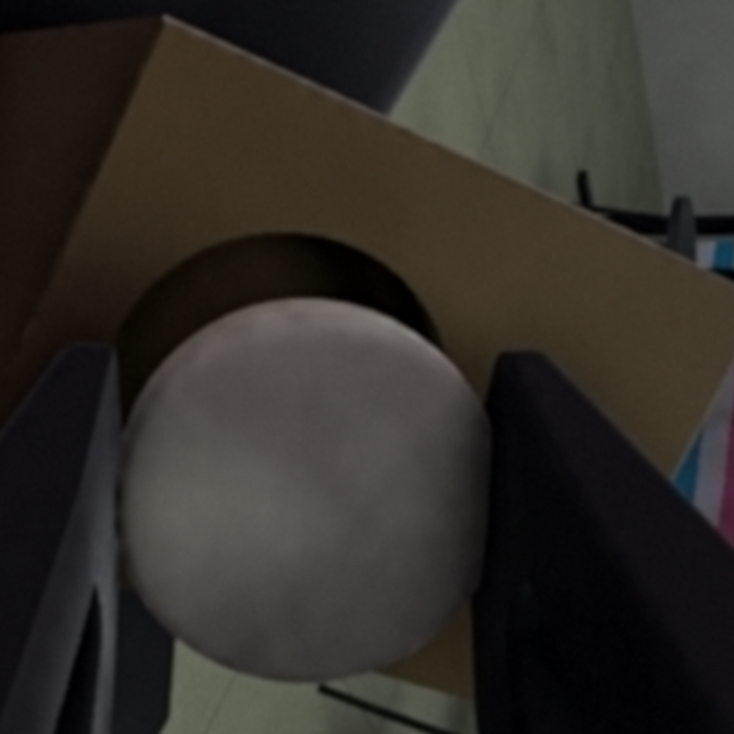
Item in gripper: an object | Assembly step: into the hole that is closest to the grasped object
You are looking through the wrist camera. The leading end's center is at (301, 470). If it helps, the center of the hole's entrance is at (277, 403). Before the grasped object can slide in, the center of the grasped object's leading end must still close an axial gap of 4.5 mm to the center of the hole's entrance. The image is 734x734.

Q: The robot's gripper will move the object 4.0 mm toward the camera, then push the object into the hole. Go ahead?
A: No. Swing the object's rear end 10° away from the camera, pivoting on its leading end. Then make that move, and push it straight in.
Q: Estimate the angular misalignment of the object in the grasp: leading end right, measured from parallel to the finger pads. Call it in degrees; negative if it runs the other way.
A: 0
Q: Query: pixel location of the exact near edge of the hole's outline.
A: (231, 238)
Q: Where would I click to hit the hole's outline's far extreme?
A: (319, 549)
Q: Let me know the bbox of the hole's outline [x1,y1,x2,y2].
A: [101, 232, 448, 556]
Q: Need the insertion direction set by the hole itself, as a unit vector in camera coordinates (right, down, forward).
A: [-0.07, -0.11, 0.99]
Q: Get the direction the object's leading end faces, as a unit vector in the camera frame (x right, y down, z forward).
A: [-0.01, 0.07, 1.00]
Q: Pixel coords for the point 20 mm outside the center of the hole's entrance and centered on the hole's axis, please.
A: (309, 517)
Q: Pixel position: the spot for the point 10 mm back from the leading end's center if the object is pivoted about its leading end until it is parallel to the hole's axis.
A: (318, 531)
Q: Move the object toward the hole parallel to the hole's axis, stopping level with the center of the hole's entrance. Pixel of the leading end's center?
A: (294, 447)
